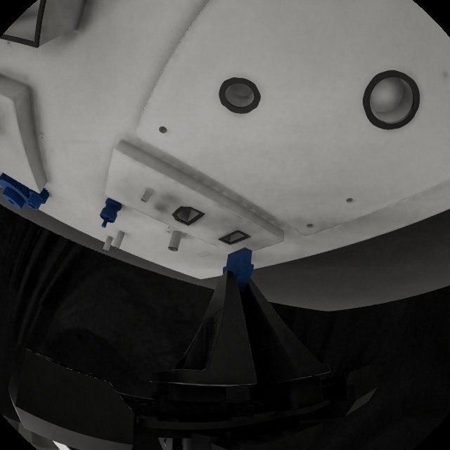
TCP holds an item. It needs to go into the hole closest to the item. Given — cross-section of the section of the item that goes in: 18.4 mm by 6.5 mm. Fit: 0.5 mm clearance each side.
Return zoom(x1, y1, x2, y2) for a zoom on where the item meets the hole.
zoom(190, 210, 290, 310)
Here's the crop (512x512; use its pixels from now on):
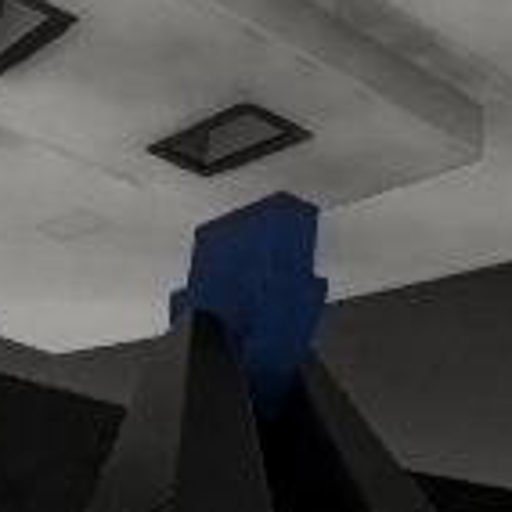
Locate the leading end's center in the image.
[255, 217]
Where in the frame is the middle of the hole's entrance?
[225, 143]
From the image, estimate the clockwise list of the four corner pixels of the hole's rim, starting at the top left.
[162, 150], [249, 112], [293, 134], [204, 169]
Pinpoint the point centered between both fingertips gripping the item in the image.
[239, 334]
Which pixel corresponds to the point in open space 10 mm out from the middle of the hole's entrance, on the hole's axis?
[214, 211]
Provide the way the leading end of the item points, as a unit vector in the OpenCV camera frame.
[0.15, -0.85, 0.51]
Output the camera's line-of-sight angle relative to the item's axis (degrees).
66°
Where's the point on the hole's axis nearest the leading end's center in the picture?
[214, 210]
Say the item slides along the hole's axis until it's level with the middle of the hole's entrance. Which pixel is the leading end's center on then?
[265, 149]
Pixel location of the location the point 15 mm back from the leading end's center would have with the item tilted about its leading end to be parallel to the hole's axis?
[238, 326]
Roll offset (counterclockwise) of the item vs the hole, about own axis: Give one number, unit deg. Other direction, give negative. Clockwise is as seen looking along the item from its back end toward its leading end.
1
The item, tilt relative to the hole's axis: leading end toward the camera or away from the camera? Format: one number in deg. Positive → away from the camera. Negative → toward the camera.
2
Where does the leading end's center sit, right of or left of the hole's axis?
right
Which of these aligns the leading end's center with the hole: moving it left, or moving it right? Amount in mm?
left, 5.5 mm
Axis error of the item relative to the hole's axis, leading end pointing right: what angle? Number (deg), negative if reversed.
-1
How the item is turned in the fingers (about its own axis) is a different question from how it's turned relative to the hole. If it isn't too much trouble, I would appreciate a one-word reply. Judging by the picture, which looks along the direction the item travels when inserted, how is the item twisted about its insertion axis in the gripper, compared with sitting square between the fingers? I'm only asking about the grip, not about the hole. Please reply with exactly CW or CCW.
CW
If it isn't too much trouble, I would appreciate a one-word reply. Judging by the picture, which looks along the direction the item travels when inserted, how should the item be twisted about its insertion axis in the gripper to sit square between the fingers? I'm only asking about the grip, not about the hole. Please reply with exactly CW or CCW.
CCW
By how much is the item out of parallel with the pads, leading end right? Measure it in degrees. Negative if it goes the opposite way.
1
